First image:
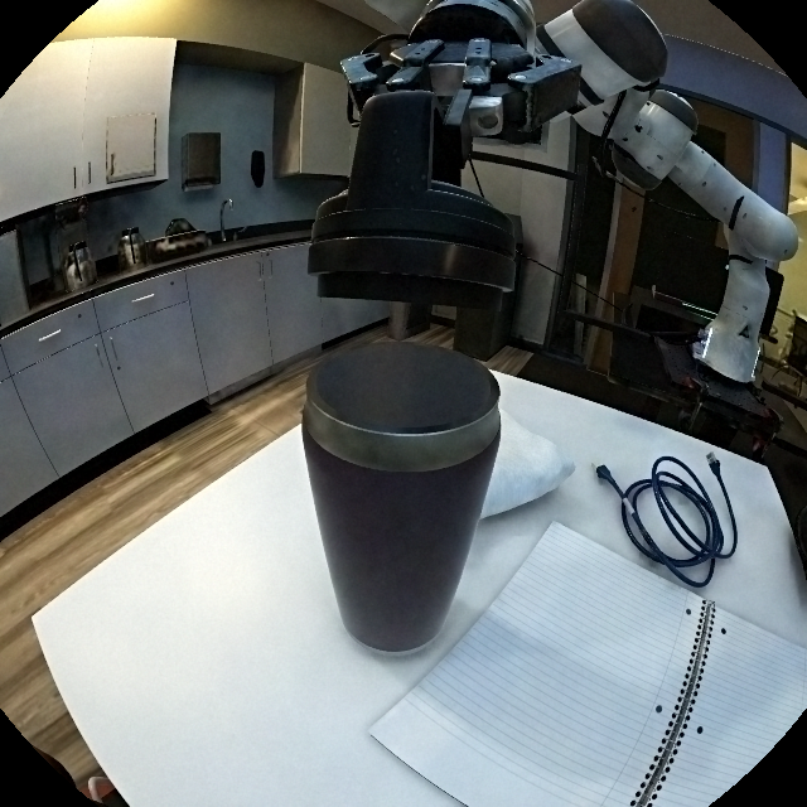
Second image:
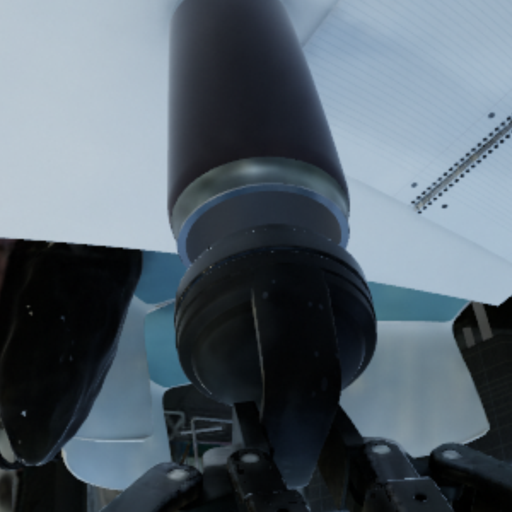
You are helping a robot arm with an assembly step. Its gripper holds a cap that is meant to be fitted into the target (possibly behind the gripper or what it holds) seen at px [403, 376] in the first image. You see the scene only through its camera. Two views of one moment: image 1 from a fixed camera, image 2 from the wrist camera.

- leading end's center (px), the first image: [408, 301]
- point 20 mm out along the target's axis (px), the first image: [405, 329]
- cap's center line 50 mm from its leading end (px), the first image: [418, 177]
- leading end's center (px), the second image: [270, 293]
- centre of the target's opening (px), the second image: [264, 244]
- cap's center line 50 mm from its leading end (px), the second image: [283, 393]
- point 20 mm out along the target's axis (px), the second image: [268, 281]
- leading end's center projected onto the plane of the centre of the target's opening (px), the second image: [263, 237]
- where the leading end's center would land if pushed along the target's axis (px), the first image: [405, 370]

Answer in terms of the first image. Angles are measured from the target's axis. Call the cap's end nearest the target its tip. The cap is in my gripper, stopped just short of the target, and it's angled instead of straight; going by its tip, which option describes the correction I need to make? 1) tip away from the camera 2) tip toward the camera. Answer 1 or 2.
1

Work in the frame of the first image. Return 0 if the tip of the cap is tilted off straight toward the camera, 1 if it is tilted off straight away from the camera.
0

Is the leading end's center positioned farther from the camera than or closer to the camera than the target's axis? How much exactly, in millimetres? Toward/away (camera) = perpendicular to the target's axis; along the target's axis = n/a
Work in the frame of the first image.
farther, 5.5 mm

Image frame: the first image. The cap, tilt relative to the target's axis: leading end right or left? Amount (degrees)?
left, 2.0°

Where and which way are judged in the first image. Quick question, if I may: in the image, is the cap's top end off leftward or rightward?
It is off 2.0° rightward.
